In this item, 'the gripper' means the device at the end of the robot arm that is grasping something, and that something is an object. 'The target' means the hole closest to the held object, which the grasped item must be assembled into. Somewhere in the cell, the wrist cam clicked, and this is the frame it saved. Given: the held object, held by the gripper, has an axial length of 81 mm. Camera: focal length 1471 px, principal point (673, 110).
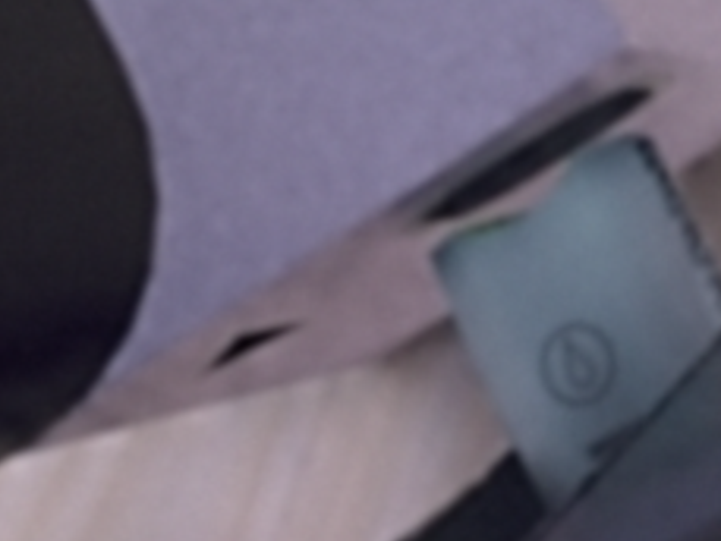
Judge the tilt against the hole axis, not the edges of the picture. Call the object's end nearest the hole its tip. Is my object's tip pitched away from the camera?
Yes.

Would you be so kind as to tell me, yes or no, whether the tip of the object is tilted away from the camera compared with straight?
Yes

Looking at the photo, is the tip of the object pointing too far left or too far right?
It's pointing too far right.

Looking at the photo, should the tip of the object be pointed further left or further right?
It should be pointed further left.

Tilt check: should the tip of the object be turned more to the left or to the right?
left

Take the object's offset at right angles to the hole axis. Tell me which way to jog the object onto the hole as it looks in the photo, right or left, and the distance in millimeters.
Right, 2 millimeters

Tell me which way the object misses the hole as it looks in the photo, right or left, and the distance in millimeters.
Left, 2 millimeters

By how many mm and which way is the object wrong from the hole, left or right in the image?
2 mm left
